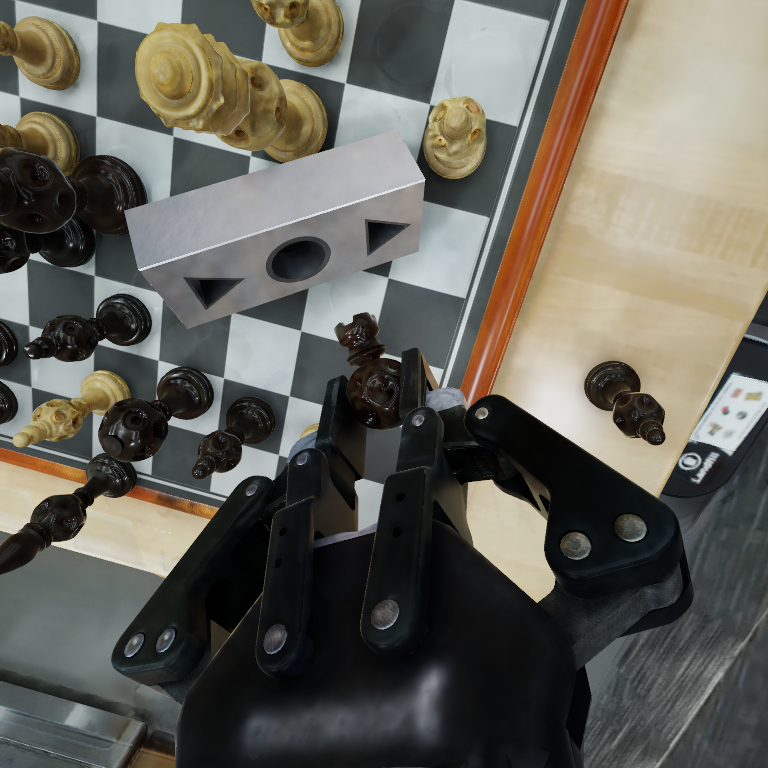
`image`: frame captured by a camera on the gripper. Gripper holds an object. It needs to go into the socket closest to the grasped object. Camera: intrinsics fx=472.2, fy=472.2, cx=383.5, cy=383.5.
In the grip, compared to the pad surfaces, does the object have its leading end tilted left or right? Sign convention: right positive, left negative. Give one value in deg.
-4.3
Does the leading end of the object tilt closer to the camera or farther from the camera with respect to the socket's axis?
Closer
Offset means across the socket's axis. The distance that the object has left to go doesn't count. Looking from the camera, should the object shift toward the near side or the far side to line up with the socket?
Near side
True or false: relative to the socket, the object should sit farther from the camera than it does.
False
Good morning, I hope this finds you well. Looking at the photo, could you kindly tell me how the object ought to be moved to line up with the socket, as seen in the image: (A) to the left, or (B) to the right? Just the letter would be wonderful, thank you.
A
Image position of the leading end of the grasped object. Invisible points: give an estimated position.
[353, 321]
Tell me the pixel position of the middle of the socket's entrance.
[298, 260]
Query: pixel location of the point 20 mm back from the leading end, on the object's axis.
[373, 368]
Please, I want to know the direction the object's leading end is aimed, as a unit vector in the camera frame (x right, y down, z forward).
[-0.37, -0.92, 0.15]
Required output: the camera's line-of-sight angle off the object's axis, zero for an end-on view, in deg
72.8
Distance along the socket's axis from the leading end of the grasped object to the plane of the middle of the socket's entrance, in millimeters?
33.1 mm
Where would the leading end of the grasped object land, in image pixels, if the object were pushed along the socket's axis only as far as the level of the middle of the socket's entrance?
[325, 254]
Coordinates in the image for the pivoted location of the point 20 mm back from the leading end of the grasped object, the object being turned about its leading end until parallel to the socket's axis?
[372, 365]
